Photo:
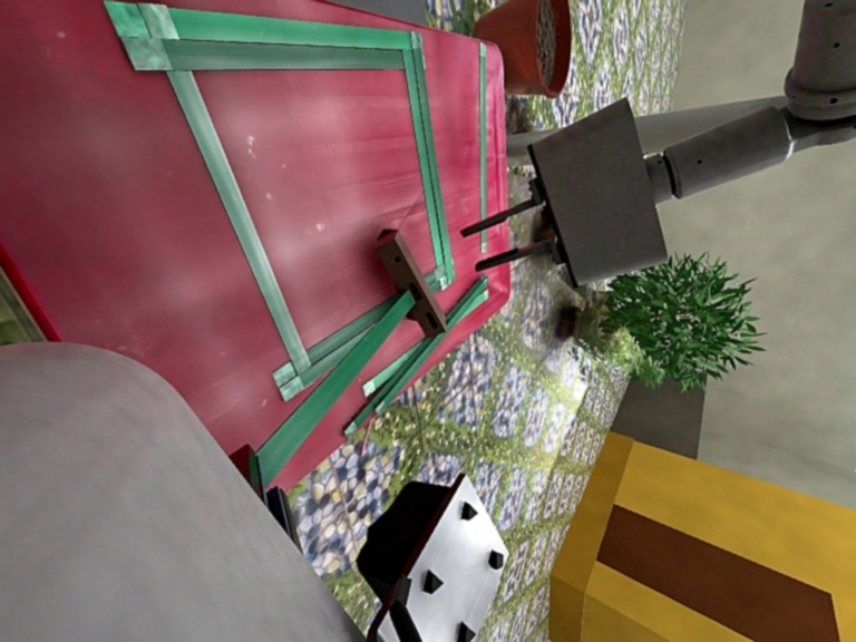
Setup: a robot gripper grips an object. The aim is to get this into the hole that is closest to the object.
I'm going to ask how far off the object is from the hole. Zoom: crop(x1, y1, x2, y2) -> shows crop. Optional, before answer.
crop(340, 250, 460, 370)
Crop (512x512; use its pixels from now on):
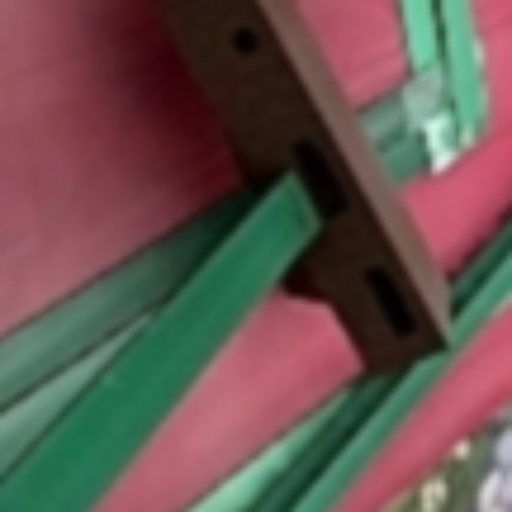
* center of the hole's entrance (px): (321, 176)
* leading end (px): (305, 198)
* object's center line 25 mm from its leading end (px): (272, 236)
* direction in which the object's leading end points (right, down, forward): [0.26, -0.40, 0.88]

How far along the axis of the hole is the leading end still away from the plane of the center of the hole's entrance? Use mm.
Unclear at this size: roughly 0 to 16 mm. A closer look would settle it.
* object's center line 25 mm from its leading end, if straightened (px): (298, 244)
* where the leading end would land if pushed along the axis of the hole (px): (306, 194)

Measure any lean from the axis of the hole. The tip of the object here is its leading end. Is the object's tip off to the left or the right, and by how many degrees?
The right, 14°

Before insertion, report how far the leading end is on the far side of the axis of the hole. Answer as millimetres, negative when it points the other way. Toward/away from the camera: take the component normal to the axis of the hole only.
+5

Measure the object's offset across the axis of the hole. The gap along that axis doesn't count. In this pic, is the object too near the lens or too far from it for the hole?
Too far
